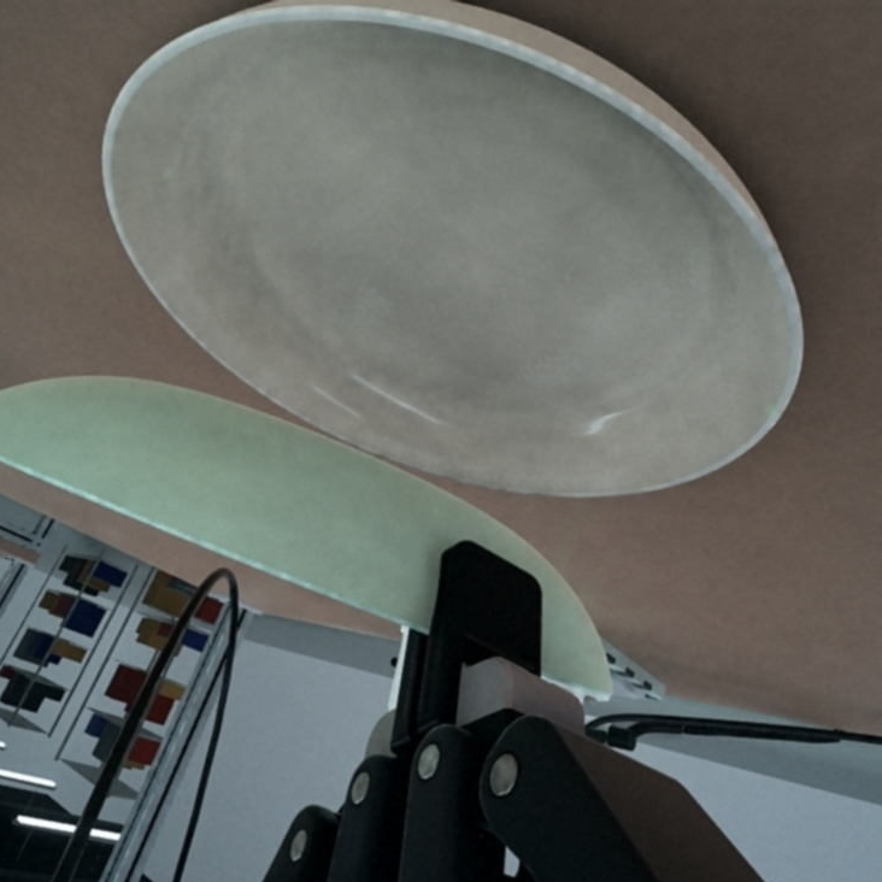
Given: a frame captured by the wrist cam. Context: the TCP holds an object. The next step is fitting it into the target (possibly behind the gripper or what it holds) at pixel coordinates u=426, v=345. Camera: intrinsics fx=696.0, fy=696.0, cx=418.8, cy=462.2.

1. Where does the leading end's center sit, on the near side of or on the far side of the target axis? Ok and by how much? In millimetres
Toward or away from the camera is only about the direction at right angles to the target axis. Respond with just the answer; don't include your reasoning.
far side, 29 mm

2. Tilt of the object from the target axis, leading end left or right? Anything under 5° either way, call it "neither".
neither

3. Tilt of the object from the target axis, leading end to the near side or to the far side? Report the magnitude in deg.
near side, 12°

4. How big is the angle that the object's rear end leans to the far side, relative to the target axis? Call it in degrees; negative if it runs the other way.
12

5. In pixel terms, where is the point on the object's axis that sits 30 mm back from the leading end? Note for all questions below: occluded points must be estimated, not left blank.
[295, 561]

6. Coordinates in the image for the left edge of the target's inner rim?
[115, 214]

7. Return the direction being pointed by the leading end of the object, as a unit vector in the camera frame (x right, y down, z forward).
[0.37, -0.91, 0.17]

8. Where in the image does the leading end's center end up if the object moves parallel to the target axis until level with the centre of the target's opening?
[375, 372]
